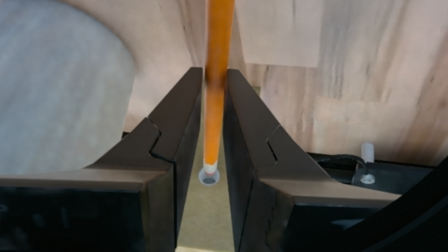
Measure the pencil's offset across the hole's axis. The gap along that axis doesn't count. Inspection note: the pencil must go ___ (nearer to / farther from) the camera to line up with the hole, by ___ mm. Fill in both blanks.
Nearer to, 1.7 mm

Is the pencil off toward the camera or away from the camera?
away from the camera

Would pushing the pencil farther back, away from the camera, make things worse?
Yes

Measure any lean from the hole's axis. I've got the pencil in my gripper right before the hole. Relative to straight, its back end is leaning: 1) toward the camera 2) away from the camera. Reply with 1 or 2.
1
